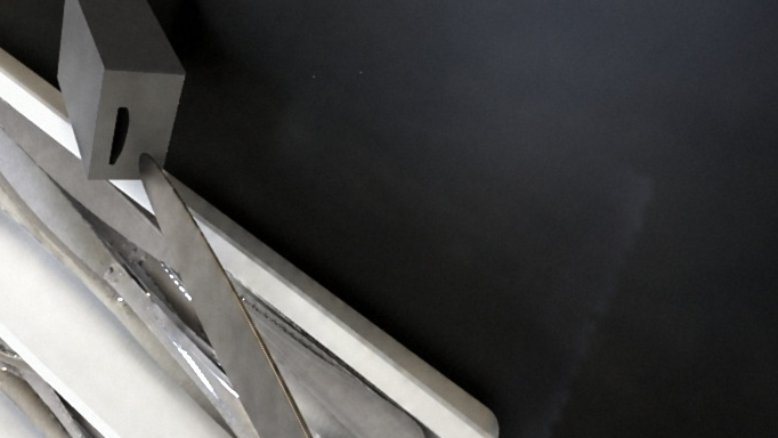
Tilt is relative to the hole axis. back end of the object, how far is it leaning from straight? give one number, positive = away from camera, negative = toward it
-1.5°
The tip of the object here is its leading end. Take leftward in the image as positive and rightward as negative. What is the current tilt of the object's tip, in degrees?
4.5°
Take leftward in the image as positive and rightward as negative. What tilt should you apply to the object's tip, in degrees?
-4.5°
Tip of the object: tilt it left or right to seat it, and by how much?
Right by 4.5°
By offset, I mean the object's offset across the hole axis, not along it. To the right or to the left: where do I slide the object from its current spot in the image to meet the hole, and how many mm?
To the left, 3.1 mm
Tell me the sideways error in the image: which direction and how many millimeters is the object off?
Right, 3.1 mm
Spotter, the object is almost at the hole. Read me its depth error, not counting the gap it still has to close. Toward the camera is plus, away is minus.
-7.3 mm
